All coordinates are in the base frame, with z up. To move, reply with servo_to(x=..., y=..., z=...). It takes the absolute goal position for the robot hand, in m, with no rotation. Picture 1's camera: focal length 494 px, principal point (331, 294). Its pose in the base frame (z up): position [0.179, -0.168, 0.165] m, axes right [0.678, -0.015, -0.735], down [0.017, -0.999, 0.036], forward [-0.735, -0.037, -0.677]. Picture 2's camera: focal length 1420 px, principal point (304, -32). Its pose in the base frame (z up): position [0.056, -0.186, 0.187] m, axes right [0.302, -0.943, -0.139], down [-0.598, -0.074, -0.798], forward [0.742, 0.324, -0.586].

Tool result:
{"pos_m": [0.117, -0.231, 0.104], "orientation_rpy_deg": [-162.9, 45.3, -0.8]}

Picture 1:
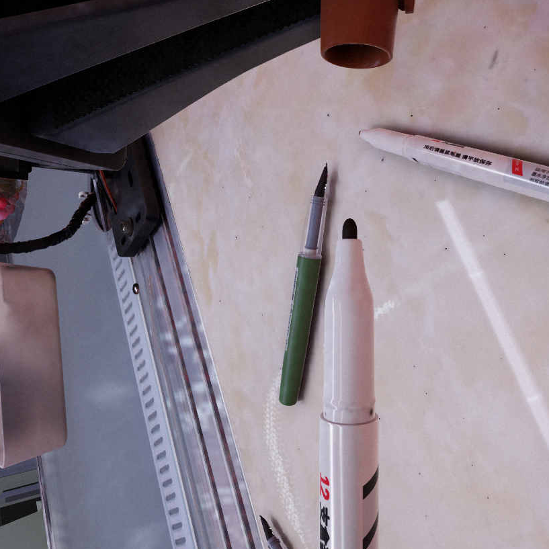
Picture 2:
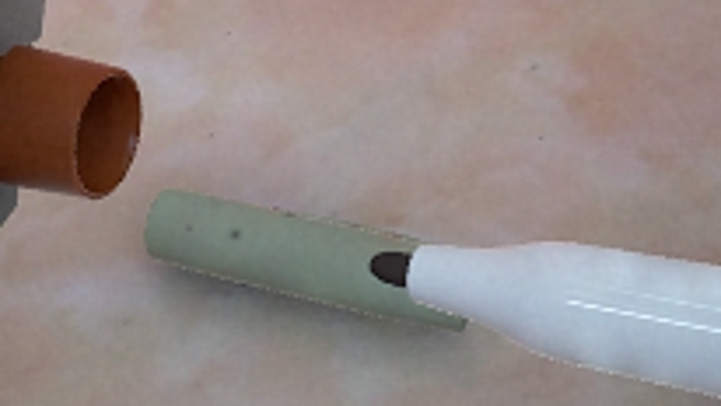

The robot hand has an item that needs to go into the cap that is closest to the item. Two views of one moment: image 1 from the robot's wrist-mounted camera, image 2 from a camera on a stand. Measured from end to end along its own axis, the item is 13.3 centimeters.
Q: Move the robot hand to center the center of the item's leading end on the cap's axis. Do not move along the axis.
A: servo_to(x=0.120, y=-0.231, z=0.108)

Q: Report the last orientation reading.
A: [-162.9, 45.3, -0.8]
